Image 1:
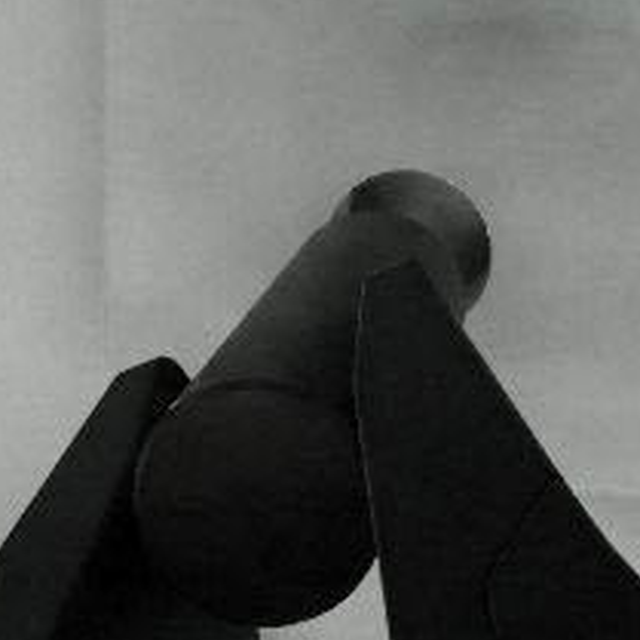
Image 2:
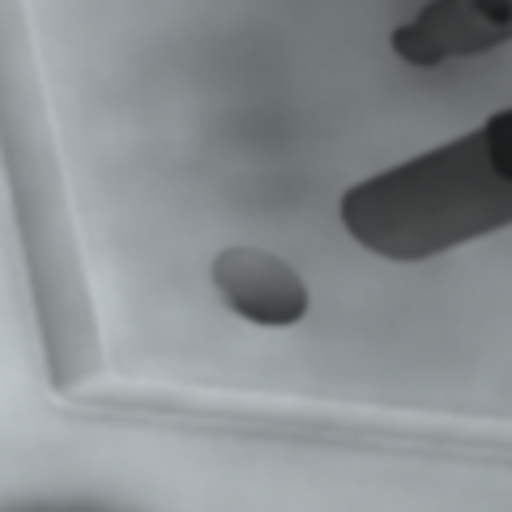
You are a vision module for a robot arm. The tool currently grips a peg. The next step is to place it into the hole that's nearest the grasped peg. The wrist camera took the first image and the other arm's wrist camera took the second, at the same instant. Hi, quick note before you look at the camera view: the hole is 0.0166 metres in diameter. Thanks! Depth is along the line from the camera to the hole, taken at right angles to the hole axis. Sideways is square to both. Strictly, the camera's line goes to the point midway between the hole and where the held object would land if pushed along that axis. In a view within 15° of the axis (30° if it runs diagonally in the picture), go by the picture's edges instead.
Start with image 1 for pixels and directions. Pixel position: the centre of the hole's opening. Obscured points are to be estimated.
(407, 252)
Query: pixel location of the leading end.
(376, 299)
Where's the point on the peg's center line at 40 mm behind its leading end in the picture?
(285, 456)
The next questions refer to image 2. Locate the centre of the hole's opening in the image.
(260, 284)
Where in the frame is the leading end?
(386, 223)
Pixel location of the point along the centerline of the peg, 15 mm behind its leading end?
(474, 184)
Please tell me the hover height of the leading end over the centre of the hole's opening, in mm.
23.9 mm
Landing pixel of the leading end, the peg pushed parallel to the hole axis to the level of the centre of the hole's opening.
(260, 274)
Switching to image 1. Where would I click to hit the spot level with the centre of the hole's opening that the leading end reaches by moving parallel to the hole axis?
(414, 231)
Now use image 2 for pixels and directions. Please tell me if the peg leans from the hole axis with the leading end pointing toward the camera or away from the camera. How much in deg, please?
Toward, 1 deg
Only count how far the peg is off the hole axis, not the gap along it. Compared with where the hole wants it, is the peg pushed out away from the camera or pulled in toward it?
Pushed out
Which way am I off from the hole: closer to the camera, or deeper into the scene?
Deeper into the scene.
